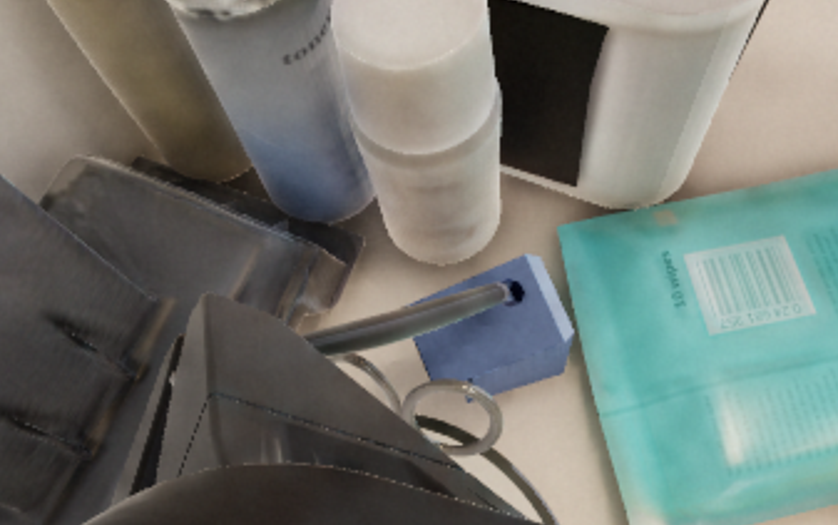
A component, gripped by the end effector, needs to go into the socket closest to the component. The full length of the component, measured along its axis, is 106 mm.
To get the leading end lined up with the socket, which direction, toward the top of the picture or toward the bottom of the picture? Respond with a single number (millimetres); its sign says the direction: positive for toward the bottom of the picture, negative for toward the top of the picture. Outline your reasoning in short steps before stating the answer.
Leading end at [497, 293], socket at [510, 292]
Gap along the axis ≈ 8.2 mm
Pushed straight in, it lands at [502, 292]
Its miss has a component of 0.7 px toward the top of the picture
Scale that way ≈ 4.18 px/mm
Offset = 0.7 / 4.18 = 0.2 mm
Final answer: 0.2
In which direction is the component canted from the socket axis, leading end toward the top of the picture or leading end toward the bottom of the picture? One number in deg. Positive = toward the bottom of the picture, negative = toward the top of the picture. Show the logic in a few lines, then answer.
Leading end at [497, 293]
50 mm back along its center line: [401, 319]
If it were straight, that would be at [453, 300]
The difference has a component of 20.6 px toward the bottom of the picture
At about 5.81 px/mm, that's 20.6 / 5.81 = 3.5 mm
Its back end leans asin(3.5 / 50) = 4° that way, so its leading end points toward the top of the picture
Final answer: -4
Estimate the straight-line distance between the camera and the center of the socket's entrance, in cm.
19.3 cm
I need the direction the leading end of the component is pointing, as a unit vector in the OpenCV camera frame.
[0.49, -0.01, 0.87]
